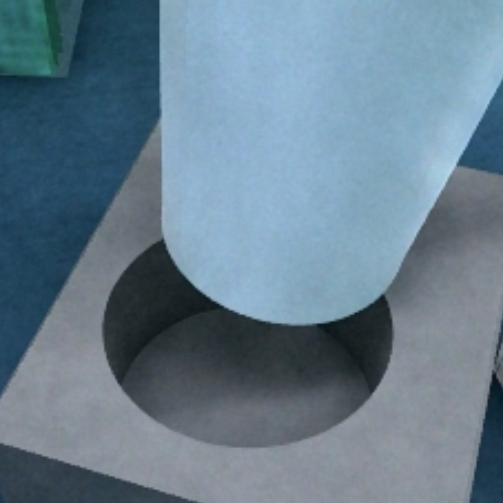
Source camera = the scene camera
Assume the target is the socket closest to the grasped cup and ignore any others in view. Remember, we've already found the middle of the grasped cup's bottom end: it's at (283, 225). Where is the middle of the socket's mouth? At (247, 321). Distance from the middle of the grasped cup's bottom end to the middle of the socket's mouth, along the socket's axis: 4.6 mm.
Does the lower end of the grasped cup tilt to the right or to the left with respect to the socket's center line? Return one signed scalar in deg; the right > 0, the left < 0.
-7

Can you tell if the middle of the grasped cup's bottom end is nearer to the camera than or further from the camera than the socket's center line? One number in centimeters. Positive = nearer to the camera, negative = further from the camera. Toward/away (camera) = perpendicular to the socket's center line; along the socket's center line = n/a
-3.03

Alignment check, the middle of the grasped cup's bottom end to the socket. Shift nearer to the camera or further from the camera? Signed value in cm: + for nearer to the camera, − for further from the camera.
3.03

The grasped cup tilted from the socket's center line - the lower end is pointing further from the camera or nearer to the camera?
further

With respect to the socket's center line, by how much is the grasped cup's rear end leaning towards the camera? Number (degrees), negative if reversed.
2

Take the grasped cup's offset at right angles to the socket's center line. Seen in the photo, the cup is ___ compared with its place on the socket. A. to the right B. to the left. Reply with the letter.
A

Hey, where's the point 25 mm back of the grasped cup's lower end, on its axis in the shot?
(299, 159)

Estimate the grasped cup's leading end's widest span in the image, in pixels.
245

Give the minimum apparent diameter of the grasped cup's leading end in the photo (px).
180

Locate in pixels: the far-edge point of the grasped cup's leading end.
(287, 142)

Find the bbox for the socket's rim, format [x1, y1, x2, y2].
[103, 218, 393, 447]

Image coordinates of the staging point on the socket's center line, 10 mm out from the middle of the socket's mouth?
(248, 296)

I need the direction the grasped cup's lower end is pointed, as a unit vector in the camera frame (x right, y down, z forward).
[-0.11, 0.58, 0.80]

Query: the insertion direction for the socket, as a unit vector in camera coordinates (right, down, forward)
[0.00, 0.62, 0.79]

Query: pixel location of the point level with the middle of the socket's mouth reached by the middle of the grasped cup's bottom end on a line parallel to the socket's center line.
(282, 237)

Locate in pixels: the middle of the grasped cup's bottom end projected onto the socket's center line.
(248, 310)
